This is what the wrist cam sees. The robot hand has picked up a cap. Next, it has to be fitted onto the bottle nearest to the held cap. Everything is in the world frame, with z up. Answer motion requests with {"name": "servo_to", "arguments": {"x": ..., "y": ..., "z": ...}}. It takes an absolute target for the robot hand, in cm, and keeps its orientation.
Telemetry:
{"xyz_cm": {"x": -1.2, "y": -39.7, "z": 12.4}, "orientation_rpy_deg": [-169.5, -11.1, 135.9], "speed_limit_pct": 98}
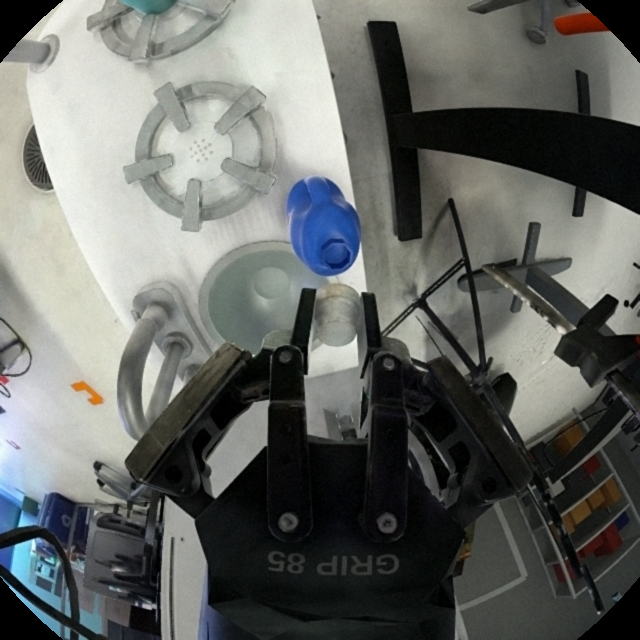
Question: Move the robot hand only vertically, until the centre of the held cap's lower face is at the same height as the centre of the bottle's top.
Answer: {"name": "servo_to", "arguments": {"x": -1.2, "y": -39.7, "z": 9.1}}
